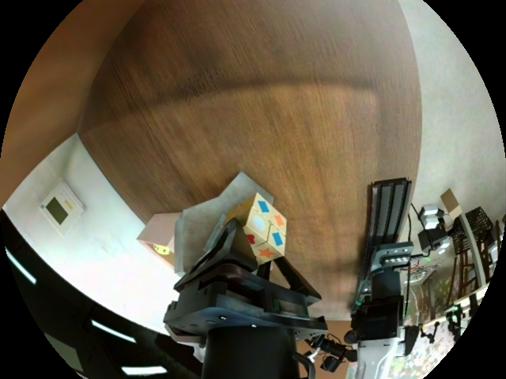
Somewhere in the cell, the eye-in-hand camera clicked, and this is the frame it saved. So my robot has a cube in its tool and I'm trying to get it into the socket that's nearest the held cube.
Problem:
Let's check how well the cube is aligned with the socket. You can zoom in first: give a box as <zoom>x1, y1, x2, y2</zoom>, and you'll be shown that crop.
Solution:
<zoom>150, 190, 280, 320</zoom>
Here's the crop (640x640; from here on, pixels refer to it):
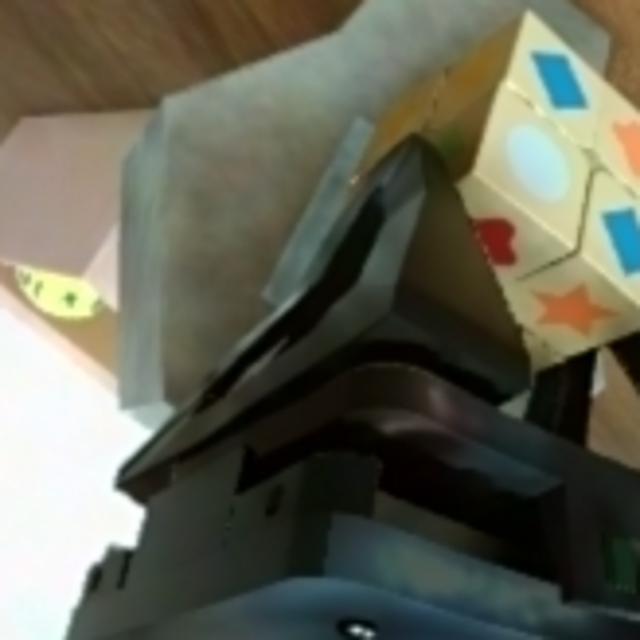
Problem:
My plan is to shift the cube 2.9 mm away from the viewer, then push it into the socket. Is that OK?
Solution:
No. That move goes the wrong way. Swing the cube's rear end 2 deg toward the bottom of the picture and 12 deg toward the viewer, pivoting on its leading end. Move the cube 2.9 mm toward the viewer. Then guide it straight in.
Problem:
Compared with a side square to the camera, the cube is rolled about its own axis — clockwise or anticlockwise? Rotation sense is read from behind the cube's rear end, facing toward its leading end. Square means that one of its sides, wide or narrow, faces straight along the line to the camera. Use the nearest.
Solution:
Anticlockwise
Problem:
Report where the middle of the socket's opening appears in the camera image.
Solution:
[402, 260]
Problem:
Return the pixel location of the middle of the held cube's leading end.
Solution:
[429, 248]
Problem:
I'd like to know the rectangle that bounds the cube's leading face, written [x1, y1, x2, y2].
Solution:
[309, 111, 523, 390]
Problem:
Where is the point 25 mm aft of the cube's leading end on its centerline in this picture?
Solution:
[505, 207]
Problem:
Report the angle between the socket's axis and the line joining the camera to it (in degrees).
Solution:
32
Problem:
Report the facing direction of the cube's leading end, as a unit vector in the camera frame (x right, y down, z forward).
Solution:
[-0.69, 0.52, 0.51]
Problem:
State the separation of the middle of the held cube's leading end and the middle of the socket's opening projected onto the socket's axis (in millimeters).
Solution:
8.4
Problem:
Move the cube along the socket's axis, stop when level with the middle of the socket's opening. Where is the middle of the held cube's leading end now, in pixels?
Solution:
[411, 256]
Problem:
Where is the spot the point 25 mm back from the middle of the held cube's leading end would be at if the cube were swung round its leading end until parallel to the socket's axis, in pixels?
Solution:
[490, 219]
